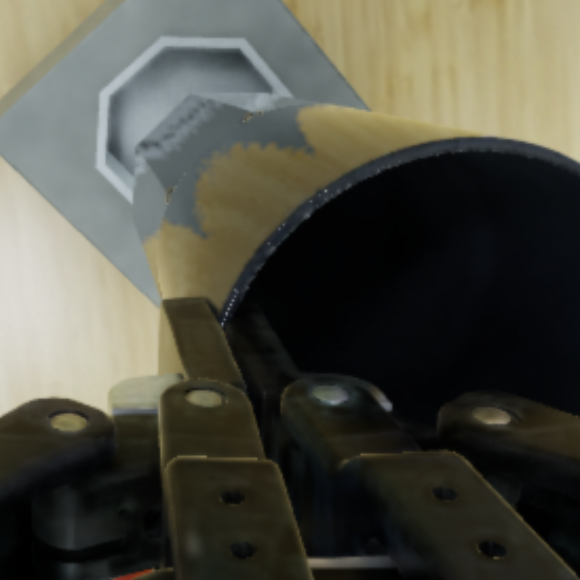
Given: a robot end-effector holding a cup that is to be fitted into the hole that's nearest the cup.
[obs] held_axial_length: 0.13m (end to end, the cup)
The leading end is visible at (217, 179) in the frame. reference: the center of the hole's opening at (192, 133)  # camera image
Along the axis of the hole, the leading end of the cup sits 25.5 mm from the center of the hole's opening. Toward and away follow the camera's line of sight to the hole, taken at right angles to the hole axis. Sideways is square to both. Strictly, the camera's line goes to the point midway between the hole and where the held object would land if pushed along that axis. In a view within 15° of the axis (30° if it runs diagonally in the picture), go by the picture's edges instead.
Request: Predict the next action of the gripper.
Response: Tilt the cup's rear end 10 degrees left and 6 degrees away from the camera, pivoting on its leading end. Shift the cup 2.3 mm left and 5.8 mm towards the camera. Then slide it straight in.

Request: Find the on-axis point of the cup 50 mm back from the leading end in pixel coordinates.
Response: (275, 231)

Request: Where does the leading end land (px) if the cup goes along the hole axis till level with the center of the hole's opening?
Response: (205, 146)
